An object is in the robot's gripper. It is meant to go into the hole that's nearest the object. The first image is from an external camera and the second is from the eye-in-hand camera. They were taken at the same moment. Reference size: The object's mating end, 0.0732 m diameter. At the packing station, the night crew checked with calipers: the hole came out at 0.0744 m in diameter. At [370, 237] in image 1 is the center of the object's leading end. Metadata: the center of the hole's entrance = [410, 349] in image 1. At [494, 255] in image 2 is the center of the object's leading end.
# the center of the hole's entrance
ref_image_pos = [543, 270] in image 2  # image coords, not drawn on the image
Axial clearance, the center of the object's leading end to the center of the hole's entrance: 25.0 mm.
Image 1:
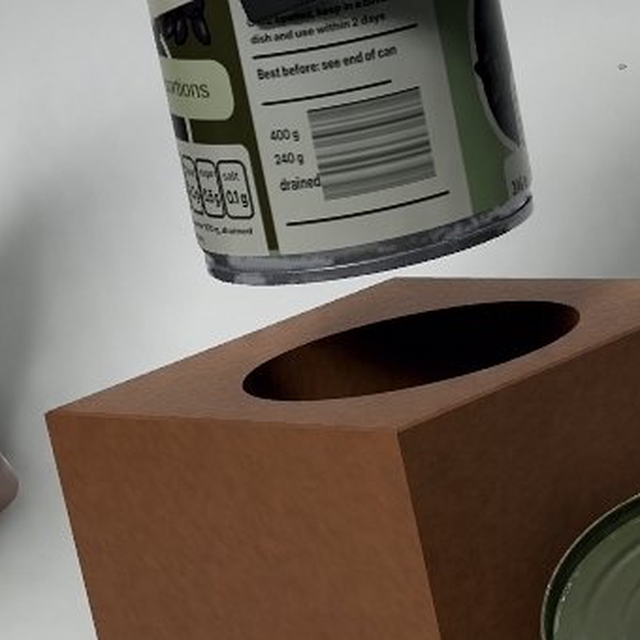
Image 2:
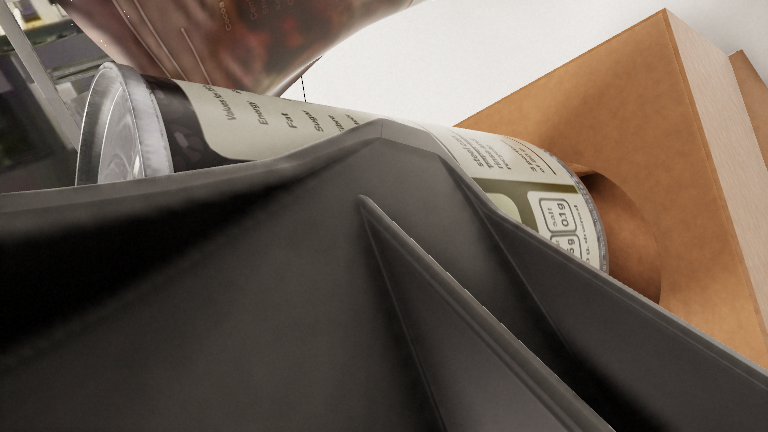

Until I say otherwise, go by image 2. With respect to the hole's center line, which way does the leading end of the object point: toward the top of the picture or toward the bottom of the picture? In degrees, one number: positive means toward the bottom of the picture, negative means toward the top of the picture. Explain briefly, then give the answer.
Leading end at [494, 255]
10 mm back along its center line: [473, 257]
If it were straight, that would be at [473, 256]
The difference has a component of 1.2 px toward the bottom of the picture
At about 3.36 px/mm, that's 1.2 / 3.36 = 0.4 mm
Its tail end leans asin(0.4 / 10) = 2° that way, so its leading end points toward the top of the picture
Answer: -2

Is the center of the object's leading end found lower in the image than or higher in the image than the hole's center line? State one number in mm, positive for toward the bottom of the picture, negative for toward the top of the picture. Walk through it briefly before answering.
Leading end at [494, 255], hole at [543, 270]
Gap along the axis ≈ 25.0 mm
Pushed straight in, it lands at [540, 254]
Its miss has a component of 15.9 px toward the top of the picture
Scale that way ≈ 2.93 px/mm
Offset = 15.9 / 2.93 = 5.4 mm
Answer: -5.4

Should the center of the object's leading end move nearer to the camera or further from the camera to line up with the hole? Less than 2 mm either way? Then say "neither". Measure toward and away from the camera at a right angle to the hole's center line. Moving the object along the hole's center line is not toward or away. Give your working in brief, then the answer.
Image 2: leading end at [494, 255], hole at [543, 270]
Image 1: leading end at [370, 237], hole at [410, 349]
Let g be the gap along the axis, d the offset away from image 2's camera, and s the offset downward in image 2
s ≈ -5.4 mm
In image 2 it looks 13.9 mm out along the axis: 0.54 g + 0.84 d + 0.02 s = 13.9
In image 1 it looks 25.3 mm out along the axis: 0.98 g - 0.11 d - 0.18 s = 25.3
Solving: g = 24.9 mm, d = 0.7 mm
Answer: neither
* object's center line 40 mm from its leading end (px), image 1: [334, 56]
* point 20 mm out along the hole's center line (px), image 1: [391, 260]
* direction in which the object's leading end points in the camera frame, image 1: [0.19, 0.95, 0.27]
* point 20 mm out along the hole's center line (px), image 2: [507, 272]
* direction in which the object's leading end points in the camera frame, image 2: [0.78, 0.00, 0.63]
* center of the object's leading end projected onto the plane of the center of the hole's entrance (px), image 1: [394, 348]

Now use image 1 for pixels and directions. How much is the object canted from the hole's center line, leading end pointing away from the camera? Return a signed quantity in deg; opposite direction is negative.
2

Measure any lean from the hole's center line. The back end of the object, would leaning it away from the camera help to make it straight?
Yes
